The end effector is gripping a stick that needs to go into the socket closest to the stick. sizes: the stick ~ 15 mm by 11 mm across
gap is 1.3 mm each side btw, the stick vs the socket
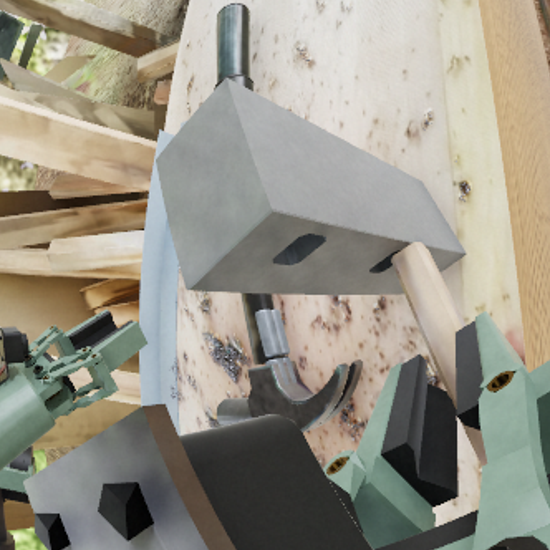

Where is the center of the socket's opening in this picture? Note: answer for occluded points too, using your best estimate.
(388, 262)
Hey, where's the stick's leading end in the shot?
(409, 255)
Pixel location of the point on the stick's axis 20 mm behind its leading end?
(425, 290)
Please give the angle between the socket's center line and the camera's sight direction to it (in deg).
72
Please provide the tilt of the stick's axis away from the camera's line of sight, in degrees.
49
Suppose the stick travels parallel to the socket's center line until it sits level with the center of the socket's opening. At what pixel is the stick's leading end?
(406, 249)
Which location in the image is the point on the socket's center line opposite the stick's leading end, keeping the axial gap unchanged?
(392, 268)
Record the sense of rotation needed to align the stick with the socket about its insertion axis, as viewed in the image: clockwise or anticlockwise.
anticlockwise
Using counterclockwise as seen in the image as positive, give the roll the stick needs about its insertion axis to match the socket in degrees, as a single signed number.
9
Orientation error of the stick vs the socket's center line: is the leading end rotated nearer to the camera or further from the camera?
further
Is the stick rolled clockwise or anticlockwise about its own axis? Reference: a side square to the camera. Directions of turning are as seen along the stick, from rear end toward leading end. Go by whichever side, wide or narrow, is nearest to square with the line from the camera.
anticlockwise
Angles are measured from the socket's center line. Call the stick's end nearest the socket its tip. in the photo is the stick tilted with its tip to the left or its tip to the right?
right
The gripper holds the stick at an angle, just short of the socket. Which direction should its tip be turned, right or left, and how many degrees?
Left, 5 degrees
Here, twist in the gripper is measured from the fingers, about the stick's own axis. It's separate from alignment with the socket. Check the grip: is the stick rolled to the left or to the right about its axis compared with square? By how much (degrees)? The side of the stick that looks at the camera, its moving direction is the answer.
0°
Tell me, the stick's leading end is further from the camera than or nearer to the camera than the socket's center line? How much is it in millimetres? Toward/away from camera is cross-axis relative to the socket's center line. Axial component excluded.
Hard to tell from this view: somewhere between 12.0 mm nearer and 2.0 mm nearer. I'd look again from closer, or from another side.
